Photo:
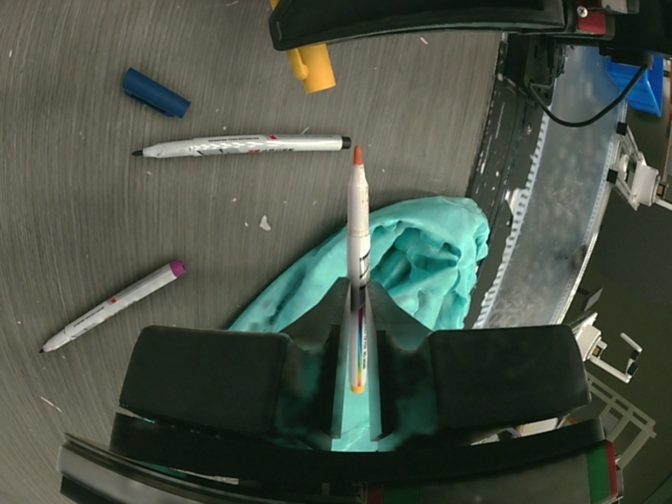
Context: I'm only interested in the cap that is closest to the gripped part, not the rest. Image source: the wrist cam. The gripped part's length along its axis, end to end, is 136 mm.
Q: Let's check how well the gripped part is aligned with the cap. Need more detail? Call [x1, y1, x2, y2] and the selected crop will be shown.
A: [270, 50, 450, 230]
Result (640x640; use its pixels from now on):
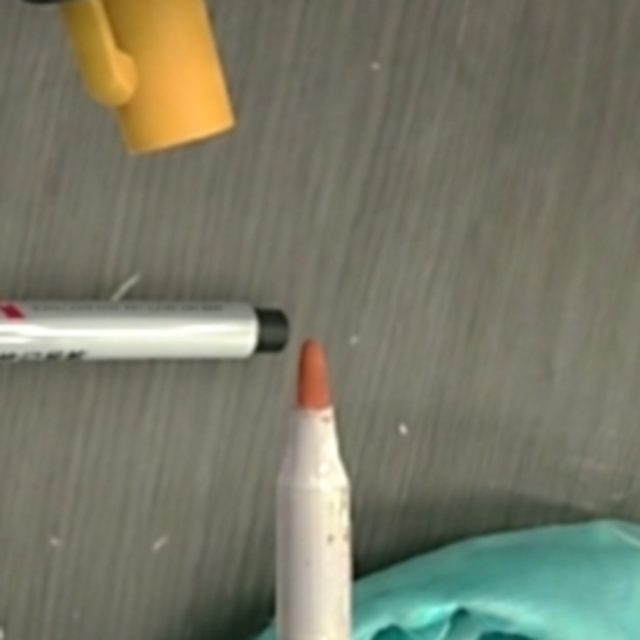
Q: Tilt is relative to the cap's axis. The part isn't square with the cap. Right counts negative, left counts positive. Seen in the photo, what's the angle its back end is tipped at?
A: 12°
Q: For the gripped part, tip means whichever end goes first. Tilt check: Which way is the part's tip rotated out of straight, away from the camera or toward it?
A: The tip is rotated 8° away from the camera.
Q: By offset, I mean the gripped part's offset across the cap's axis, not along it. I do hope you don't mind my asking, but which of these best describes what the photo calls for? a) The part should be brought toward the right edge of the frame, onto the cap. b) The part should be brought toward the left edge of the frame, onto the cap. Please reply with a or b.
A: b
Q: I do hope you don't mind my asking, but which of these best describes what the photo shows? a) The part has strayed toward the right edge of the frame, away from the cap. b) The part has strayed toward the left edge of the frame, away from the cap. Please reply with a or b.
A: a
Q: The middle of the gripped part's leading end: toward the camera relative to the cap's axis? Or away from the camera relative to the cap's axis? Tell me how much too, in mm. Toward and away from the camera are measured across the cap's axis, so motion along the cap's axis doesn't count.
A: Can't tell exactly from this view: somewhere between 0 mm and 12 mm away. A closer look or another angle would help.
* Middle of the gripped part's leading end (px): (310, 339)
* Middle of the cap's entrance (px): (181, 138)
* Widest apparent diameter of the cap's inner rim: 92 px
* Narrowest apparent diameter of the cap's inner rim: 6 px
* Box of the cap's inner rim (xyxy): [136, 127, 225, 151]
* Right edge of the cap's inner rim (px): (226, 127)
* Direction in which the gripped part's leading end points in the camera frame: [-0.03, -0.89, -0.45]
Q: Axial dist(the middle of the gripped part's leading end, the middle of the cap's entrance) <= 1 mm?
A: No
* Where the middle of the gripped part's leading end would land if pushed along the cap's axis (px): (255, 118)
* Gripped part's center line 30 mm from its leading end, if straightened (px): (365, 578)
